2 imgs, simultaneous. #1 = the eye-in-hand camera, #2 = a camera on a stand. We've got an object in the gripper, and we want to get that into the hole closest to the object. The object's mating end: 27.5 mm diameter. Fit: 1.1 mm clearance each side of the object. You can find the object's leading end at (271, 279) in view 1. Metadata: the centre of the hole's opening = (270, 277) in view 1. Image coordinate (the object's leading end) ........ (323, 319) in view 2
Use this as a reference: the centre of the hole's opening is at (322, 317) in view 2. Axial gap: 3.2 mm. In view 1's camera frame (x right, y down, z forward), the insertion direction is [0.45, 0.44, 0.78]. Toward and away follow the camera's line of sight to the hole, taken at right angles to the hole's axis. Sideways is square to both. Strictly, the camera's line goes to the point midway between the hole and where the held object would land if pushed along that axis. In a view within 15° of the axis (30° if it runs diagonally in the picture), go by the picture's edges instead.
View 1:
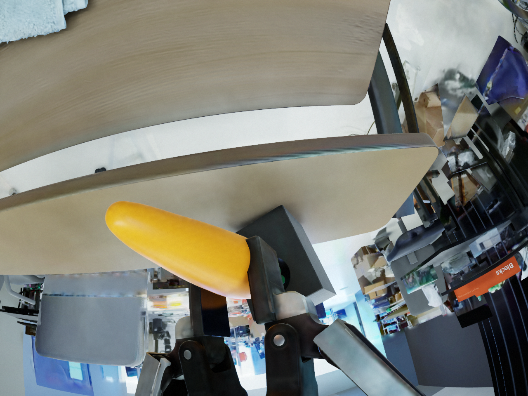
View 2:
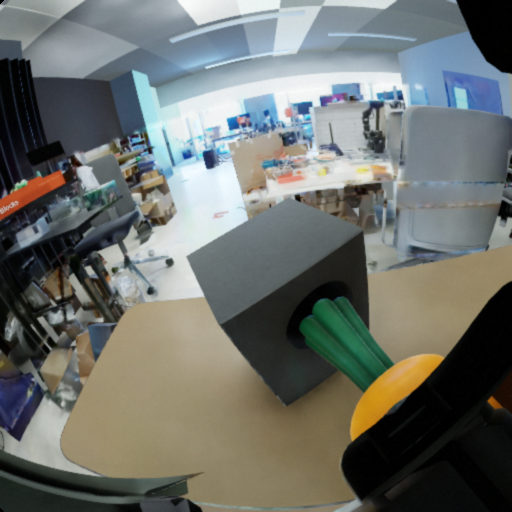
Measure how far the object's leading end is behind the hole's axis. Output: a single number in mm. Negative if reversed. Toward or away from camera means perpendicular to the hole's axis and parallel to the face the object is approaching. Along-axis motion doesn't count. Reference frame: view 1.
-3.0
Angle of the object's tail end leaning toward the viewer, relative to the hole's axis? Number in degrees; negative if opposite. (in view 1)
8
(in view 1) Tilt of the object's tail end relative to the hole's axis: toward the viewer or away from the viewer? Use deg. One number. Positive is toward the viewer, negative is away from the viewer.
8
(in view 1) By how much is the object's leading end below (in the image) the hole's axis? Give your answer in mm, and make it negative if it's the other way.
1.4
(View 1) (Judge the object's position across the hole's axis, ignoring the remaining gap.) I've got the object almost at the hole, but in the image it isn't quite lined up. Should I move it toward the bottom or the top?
top
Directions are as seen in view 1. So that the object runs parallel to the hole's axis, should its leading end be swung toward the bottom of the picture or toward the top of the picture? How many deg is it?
0°
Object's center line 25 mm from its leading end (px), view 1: (257, 275)
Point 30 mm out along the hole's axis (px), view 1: (248, 268)
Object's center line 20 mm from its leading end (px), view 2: (359, 356)
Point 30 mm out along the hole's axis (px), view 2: (381, 373)
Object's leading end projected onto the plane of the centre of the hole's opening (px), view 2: (318, 313)
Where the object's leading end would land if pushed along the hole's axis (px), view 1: (273, 280)
